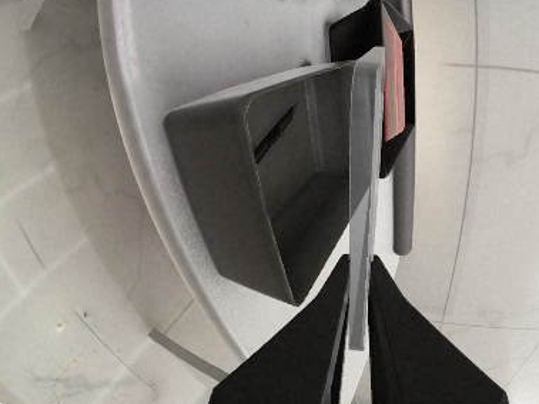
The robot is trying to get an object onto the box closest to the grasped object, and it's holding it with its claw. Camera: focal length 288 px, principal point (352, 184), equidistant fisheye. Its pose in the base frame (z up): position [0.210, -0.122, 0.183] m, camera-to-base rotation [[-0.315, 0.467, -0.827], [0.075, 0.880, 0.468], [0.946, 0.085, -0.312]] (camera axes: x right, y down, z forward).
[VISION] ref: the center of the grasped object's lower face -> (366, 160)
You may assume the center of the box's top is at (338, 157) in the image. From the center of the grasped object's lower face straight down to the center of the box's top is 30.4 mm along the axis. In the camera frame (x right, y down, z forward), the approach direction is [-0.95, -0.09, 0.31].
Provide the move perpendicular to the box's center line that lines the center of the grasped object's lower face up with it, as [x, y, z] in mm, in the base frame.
[-24.0, 9.9, 0.0]
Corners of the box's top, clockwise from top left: (238, 97), (367, 57), (374, 178), (296, 314)
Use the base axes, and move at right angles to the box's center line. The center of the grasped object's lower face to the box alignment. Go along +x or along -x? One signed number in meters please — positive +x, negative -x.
-0.0240
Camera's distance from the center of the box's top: 22.7 cm
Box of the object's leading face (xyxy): [348, 46, 375, 359]
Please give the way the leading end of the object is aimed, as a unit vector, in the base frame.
[0.21, -0.09, -0.97]
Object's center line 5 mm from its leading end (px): (374, 160)
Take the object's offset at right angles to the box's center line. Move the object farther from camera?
Yes
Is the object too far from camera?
No
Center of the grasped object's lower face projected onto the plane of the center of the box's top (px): (325, 157)
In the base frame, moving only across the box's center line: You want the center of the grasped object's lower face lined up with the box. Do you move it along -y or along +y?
+y
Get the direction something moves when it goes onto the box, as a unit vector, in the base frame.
[0.00, 0.00, -1.00]
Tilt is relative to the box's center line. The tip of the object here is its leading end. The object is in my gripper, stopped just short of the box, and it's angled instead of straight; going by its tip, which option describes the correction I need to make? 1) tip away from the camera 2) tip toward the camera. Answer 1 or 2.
1
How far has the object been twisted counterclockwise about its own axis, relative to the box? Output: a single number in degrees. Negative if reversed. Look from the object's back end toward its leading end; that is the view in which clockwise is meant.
0
